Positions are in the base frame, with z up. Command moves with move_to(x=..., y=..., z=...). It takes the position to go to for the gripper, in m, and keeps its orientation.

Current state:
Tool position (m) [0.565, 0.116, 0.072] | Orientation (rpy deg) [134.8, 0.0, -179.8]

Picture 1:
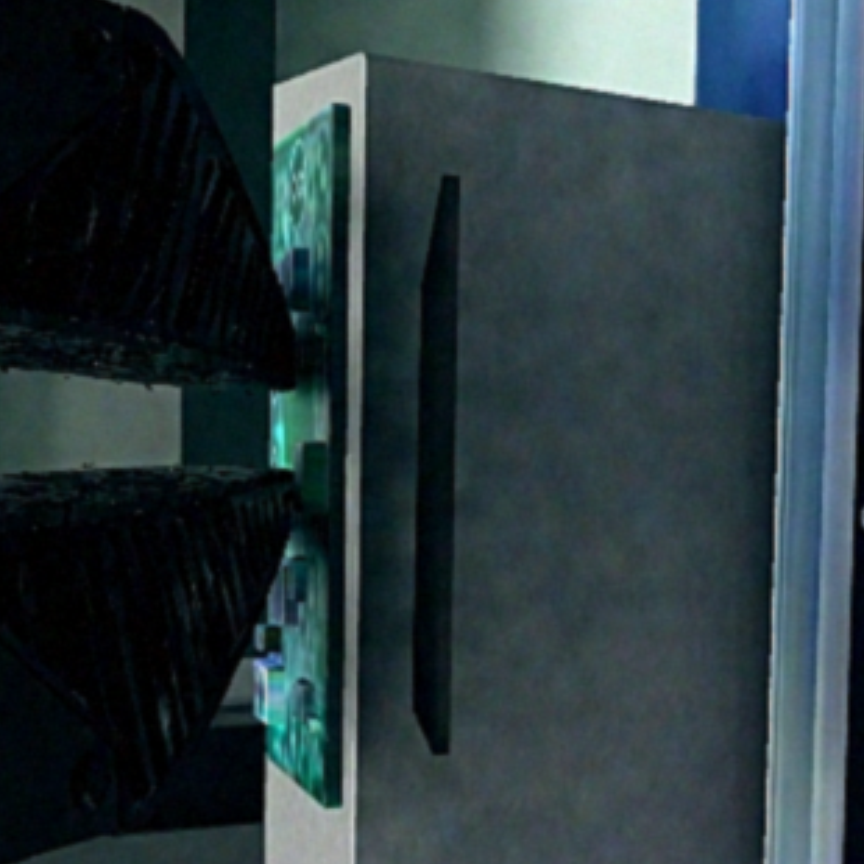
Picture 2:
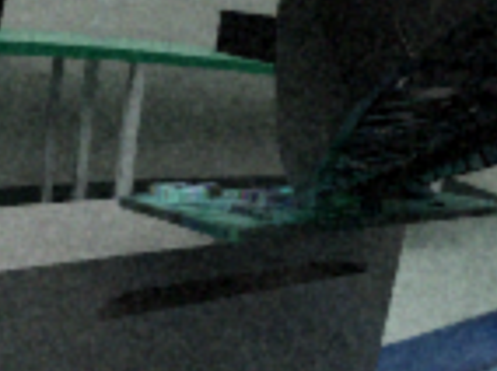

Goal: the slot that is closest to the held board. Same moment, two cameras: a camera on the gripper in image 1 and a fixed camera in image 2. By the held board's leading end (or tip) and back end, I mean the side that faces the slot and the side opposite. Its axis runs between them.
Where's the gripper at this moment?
[0.565, 0.116, 0.072]
